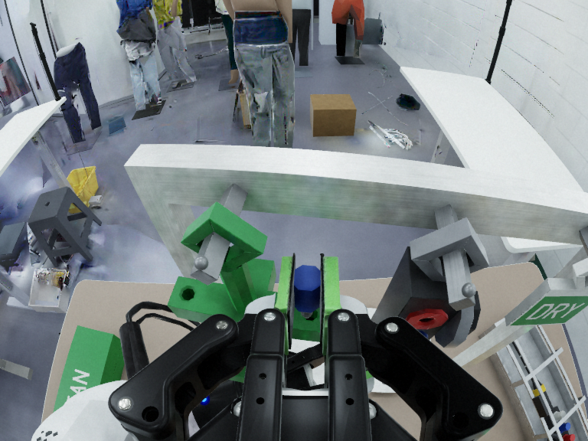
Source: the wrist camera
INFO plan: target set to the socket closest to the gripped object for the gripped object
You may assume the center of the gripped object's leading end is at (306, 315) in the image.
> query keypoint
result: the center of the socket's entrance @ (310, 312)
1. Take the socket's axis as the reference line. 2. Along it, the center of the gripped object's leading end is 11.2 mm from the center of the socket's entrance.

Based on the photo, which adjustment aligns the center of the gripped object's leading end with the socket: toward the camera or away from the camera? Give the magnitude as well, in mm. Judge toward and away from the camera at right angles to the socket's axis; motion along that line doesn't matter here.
Away, 6.7 mm

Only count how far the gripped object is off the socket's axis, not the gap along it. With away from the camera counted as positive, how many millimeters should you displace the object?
6.7 mm

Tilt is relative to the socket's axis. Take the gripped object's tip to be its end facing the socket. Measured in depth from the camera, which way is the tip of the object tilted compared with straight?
Toward the camera

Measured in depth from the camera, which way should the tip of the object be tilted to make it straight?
Away from the camera

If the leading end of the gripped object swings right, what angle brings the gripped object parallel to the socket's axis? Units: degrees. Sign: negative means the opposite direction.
-0.6
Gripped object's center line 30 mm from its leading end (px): (307, 286)
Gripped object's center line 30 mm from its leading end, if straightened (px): (307, 292)
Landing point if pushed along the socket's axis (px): (306, 322)
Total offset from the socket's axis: 7.1 mm
